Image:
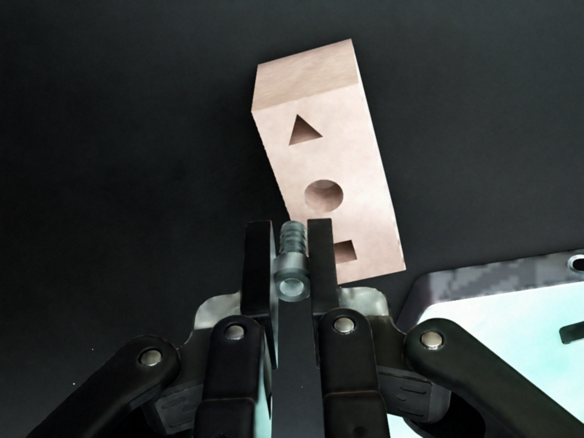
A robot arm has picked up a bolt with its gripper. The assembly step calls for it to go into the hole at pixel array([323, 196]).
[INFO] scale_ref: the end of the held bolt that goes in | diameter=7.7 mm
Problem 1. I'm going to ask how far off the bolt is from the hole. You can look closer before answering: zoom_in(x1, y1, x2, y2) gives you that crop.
zoom_in(190, 140, 350, 300)
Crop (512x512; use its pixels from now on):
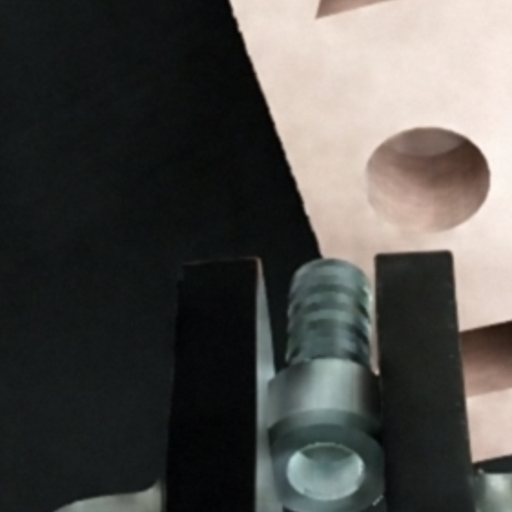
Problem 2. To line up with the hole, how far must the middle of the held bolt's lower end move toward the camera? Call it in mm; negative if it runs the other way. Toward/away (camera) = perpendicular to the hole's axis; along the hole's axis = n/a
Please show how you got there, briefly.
Leading end at x=330, y=290, hole at x=427, y=180
Gap along the axis ≈ 20.0 mm
Pushed straight in, it lands at x=332, y=174
Its miss has a component of 7.9 px toward the camera
Scale that way ≈ 8.12 px/mm
Offset = 7.9 / 8.12 = 1.0 mm
Final answer: -1.0
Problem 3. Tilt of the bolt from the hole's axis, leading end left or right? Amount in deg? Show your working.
Leading end at x=330, y=290
20 mm back along its center line: x=326, y=433
If it were straight, that would be at x=327, y=428
The difference has a component of 1.0 px left
At about 11.51 px/mm, that's 1.0 / 11.51 = 0.1 mm
Its tail end leans asin(0.1 / 20) = 0° that way
Final answer: 0°
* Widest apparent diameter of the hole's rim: 128 px
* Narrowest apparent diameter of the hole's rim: 106 px
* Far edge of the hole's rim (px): x=427, y=233
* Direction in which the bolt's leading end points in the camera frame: [0.02, -0.61, 0.80]
